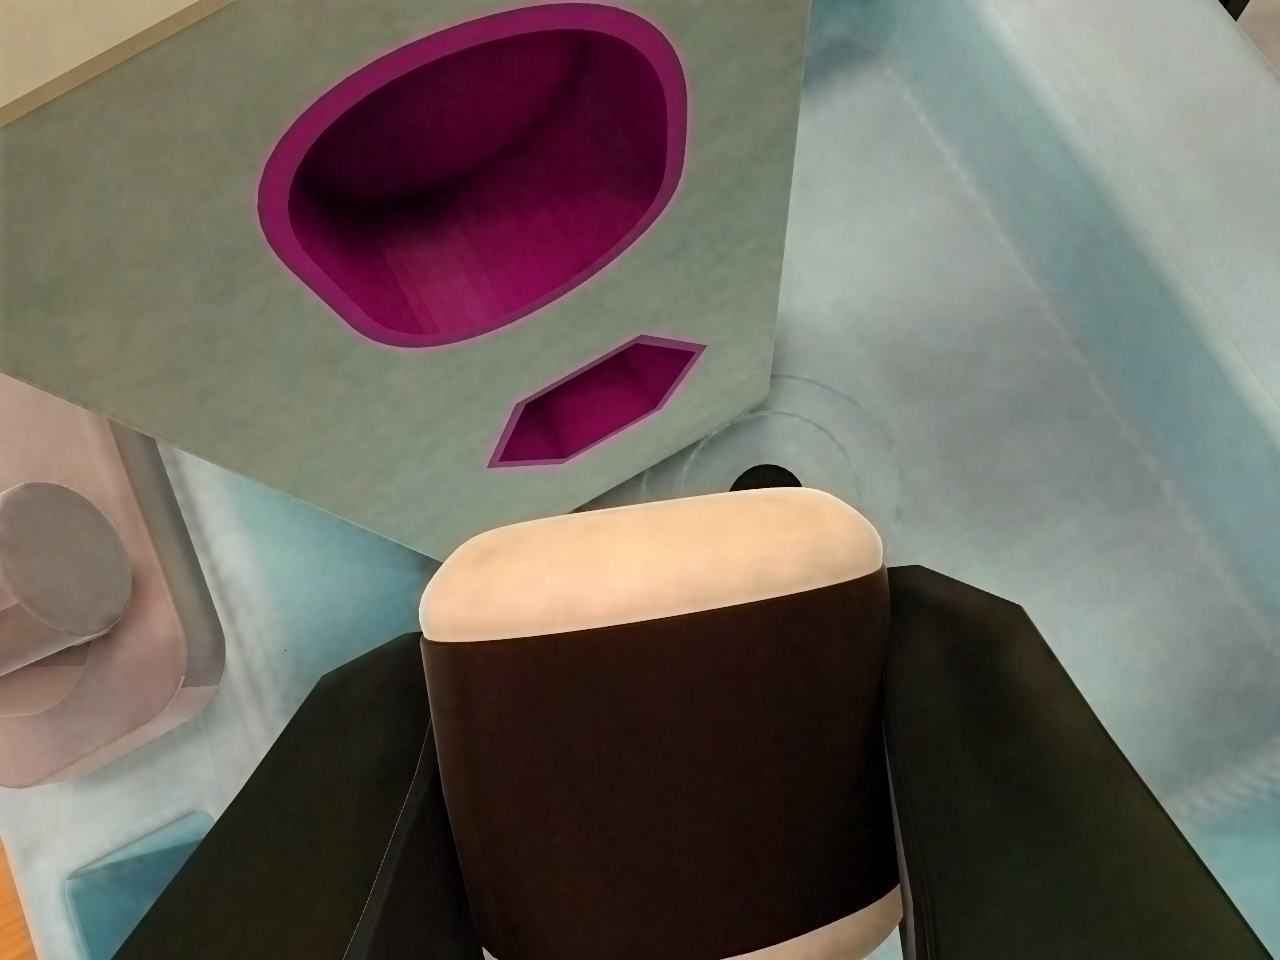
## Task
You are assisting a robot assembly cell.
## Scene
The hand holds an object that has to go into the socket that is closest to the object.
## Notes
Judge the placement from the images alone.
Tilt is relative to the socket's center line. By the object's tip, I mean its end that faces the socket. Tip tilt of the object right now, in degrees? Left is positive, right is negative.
-21°

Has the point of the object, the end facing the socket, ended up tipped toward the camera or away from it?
Toward the camera

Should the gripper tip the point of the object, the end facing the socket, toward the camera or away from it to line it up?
Away from it

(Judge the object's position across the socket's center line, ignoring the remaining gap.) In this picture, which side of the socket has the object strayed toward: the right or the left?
It has strayed toward the left.

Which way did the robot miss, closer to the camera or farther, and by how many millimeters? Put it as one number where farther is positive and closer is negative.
-11.5 mm

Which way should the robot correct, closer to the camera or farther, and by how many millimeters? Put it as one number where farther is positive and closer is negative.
+11.5 mm

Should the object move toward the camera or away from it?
away
